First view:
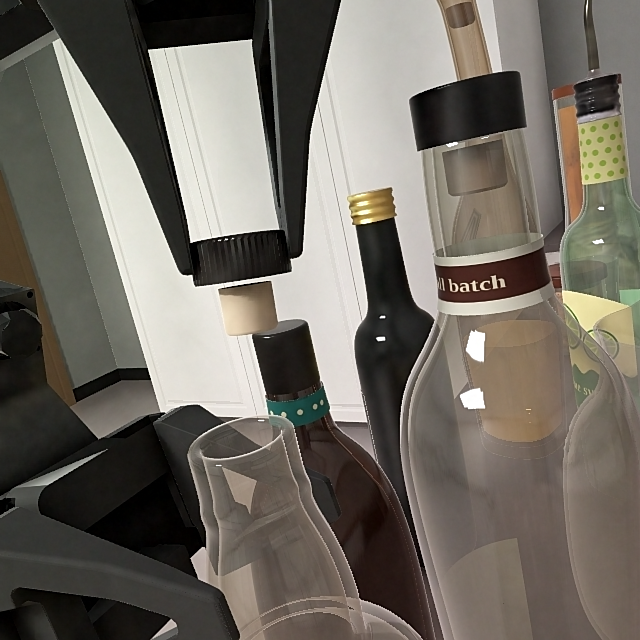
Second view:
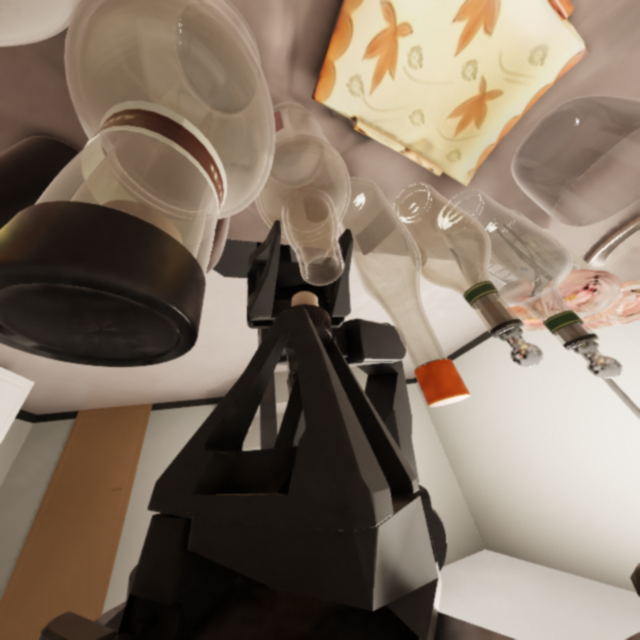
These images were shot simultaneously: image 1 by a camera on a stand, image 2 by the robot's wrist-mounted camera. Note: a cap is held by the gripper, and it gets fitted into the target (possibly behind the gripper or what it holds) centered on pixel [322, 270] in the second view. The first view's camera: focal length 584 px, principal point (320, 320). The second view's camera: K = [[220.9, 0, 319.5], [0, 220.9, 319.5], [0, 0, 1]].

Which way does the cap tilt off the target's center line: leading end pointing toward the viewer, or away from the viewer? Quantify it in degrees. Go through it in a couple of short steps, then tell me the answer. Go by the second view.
If it were straight, the cap would be seen about 51° from end-on
It's seen about 49° from end-on
Its back end leans 51 - 49 = 2° toward the viewer, so its leading end points away from the viewer
Answer: 2° away
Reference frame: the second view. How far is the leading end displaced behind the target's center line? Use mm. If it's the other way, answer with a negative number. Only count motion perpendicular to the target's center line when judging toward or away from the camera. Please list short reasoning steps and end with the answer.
The second view: leading end at (304, 299), target at (322, 270)
The first view: leading end at (252, 331), target at (240, 437)
Let g be the gap along the axis, d the offset away from the second view's camera, and s the offset to the right in the second view
s ≈ -15.0 mm
In the second view it looks 13.3 mm out along the axis: 0.7 g + 0.71 d + 0.05 s = 13.3
In the first view it looks 11.0 mm across the axis (right is positive): -0.92 d - 0.39 s = 11.0
Solving: g = 25.7 mm, d = -5.6 mm
Answer: -5.6
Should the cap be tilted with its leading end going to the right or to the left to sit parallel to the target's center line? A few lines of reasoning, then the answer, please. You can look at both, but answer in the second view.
Leading end at (304, 299)
10 mm back along its center line: (304, 312)
If it were straight, that would be at (307, 312)
The difference has a component of 2.2 px to the left
At about 1.77 px/mm, that's 2.2 / 1.77 = 1.2 mm
Its back end leans asin(1.2 / 10) = 7° that way, so its leading end points to the right
Answer: left
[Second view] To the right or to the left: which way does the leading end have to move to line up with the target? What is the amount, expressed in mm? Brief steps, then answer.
Leading end at (304, 299), target at (322, 270)
Gap along the axis ≈ 25.8 mm
Pushed straight in, it lands at (299, 269)
Its miss has a component of 22.5 px to the left
Scale that way ≈ 1.5 px/mm
Offset = 22.5 / 1.5 = 15.0 mm
Answer: 15.0 mm right
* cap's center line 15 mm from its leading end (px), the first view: (243, 279)
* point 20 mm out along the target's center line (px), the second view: (328, 292)
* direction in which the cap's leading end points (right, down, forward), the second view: [-0.04, -0.82, 0.58]
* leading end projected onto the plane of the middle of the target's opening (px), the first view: (272, 412)
